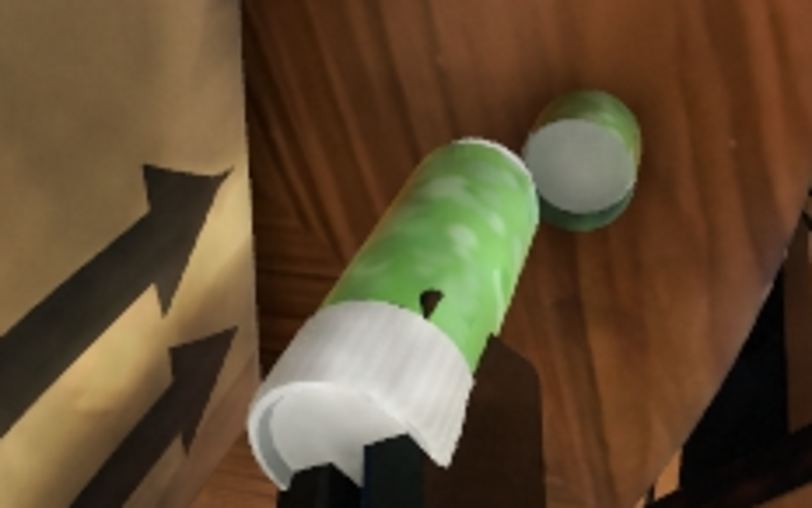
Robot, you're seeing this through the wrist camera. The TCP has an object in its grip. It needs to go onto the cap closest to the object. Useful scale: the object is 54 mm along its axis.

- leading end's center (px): (480, 191)
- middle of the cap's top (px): (578, 164)
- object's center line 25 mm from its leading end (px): (432, 286)
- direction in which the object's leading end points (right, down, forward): [0.22, -0.62, 0.75]
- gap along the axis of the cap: 18.3 mm
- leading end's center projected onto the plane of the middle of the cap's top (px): (508, 139)
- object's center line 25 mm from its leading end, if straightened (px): (430, 286)
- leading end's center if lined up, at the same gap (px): (559, 218)
